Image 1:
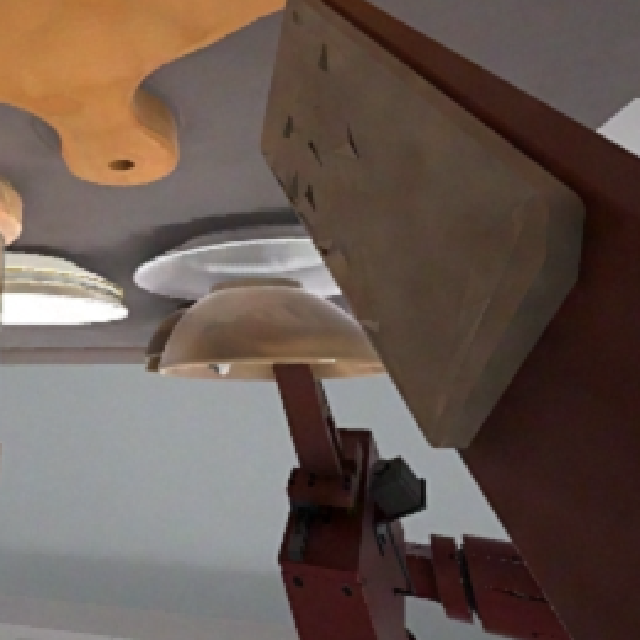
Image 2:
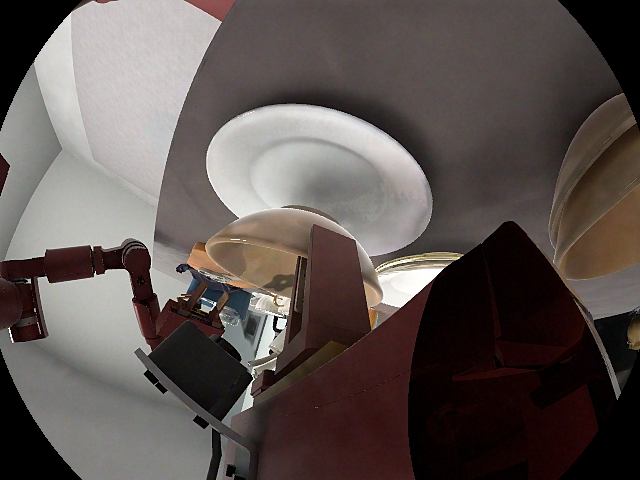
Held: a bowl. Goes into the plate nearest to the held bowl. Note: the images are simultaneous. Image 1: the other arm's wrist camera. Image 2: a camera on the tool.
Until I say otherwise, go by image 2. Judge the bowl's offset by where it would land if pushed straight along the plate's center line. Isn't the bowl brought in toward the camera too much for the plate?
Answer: No
